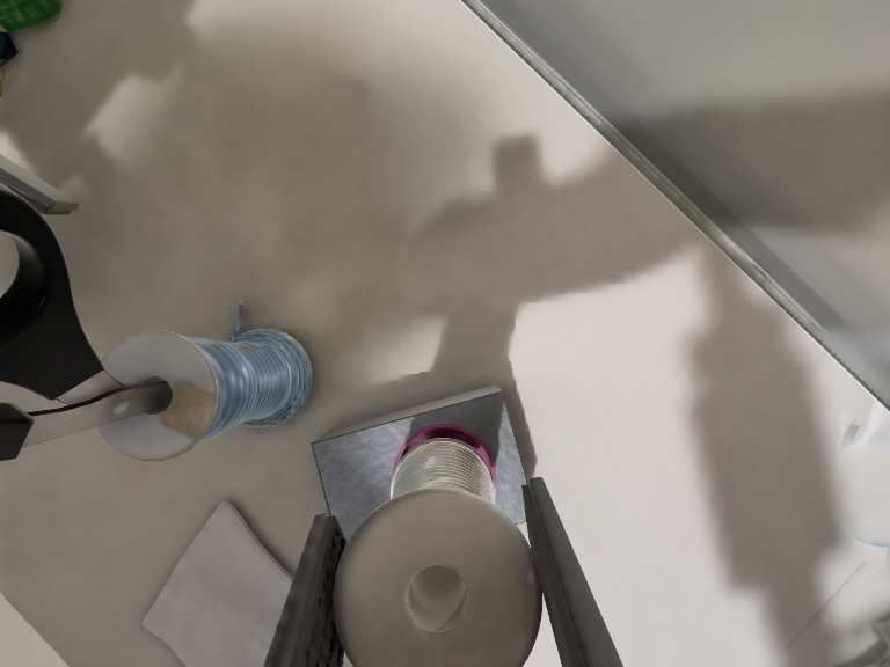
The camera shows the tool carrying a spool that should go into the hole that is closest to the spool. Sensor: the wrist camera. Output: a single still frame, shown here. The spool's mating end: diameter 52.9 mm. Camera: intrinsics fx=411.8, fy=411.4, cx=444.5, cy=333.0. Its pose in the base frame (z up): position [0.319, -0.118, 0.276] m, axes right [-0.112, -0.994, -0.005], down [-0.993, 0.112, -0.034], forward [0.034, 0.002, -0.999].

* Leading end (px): [442, 491]
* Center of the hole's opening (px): [444, 475]
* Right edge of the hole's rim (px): [492, 477]
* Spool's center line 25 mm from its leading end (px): [442, 505]
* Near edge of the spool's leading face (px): [444, 437]
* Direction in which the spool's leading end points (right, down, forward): [0.01, 0.12, 0.99]
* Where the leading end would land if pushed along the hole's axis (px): [443, 474]

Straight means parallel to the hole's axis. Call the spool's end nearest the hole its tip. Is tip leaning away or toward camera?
away

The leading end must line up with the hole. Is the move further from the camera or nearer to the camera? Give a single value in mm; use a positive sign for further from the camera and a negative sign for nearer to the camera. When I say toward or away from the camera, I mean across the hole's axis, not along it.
1

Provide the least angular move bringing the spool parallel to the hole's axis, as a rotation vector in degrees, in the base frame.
[0, -5, 0]

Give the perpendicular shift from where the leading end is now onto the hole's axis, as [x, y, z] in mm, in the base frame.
[-0.6, -0.5, 0.0]

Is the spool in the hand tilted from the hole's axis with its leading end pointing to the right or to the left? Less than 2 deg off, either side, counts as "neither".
neither
